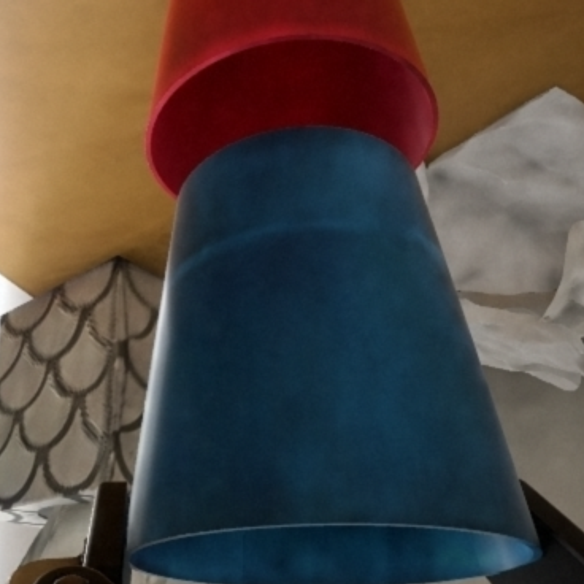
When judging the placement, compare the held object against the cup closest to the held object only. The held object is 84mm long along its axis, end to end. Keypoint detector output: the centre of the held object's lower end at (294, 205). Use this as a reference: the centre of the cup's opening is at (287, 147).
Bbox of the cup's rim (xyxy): [151, 39, 432, 224]
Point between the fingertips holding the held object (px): (298, 503)
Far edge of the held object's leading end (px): (298, 265)
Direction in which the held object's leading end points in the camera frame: [0.02, -0.90, 0.43]
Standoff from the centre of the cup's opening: 26.8 mm
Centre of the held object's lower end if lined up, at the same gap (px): (293, 231)
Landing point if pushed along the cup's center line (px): (287, 118)
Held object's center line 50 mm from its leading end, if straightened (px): (308, 401)

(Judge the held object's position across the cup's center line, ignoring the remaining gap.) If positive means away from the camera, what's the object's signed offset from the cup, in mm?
-11.5 mm

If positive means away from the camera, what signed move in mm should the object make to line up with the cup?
+11.5 mm
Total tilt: 1°
